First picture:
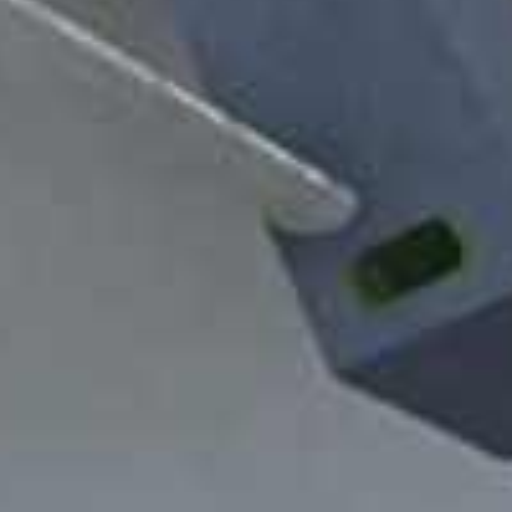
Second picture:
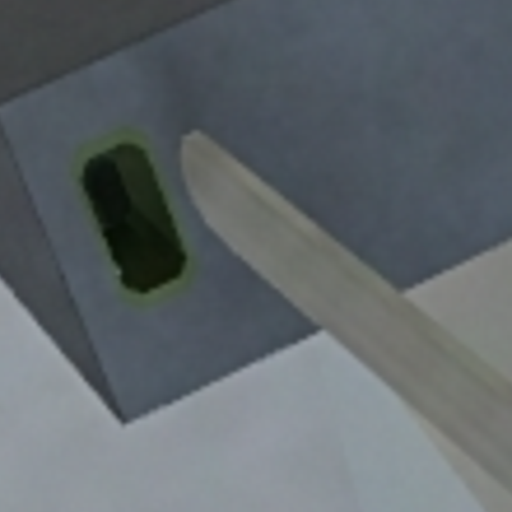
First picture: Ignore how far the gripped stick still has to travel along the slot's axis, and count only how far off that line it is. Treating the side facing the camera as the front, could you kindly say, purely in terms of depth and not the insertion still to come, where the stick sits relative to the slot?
Behind it
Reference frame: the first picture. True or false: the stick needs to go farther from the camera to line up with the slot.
False
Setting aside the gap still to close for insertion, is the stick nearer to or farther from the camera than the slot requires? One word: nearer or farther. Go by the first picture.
farther
